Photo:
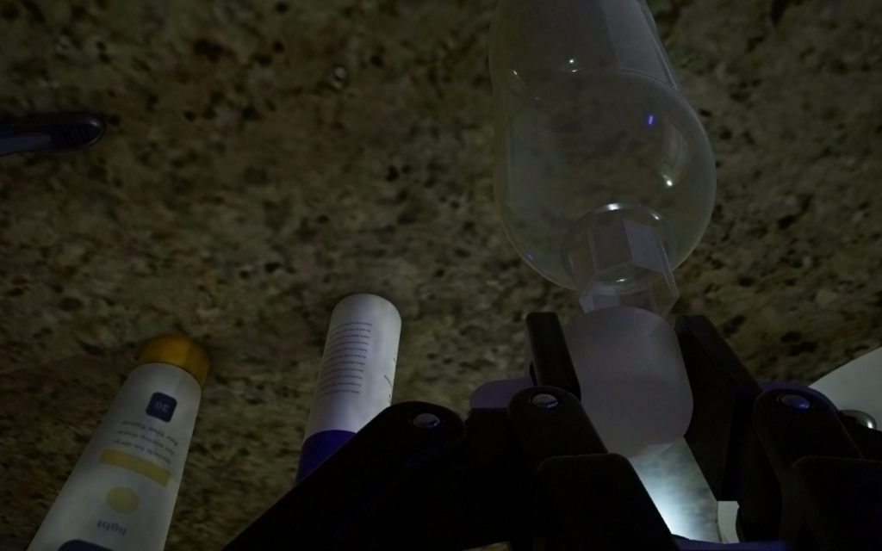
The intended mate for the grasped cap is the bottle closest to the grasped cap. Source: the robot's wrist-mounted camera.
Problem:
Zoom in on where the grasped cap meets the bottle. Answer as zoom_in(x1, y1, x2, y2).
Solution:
zoom_in(420, 200, 710, 490)
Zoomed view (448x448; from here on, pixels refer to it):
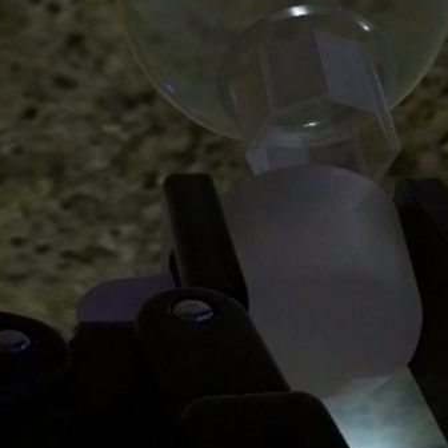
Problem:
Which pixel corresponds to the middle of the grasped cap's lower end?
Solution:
(298, 238)
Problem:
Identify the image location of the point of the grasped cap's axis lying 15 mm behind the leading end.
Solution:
(313, 319)
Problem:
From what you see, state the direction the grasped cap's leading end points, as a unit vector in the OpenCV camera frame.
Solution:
[0.04, -0.62, 0.78]
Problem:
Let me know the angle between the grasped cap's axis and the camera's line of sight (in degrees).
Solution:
45°
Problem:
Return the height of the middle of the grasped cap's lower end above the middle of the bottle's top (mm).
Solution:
15.0 mm
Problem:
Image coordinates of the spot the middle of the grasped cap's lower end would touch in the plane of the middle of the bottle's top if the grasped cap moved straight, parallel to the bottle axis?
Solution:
(284, 167)
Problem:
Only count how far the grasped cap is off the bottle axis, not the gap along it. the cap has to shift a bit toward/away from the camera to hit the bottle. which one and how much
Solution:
toward, 1.3 mm
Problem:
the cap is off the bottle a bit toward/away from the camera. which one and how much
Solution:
away, 1.3 mm
